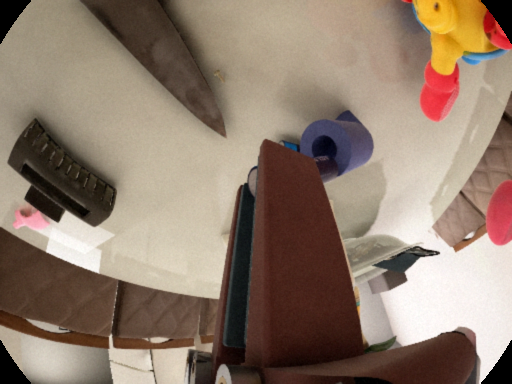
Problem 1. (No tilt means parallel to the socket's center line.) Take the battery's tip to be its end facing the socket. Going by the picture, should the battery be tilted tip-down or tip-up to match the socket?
tip-up
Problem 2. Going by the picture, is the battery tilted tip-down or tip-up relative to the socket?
tip-down
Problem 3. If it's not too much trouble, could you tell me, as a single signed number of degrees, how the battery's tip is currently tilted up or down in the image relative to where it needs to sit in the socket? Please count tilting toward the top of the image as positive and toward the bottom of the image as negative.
-3°
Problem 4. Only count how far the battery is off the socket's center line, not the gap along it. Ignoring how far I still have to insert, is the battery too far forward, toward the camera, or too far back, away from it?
It's too far forward.
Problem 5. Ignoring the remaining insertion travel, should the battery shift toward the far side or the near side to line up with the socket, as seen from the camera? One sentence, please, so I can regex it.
It should shift toward the far side.
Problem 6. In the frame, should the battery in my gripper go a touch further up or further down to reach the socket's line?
up
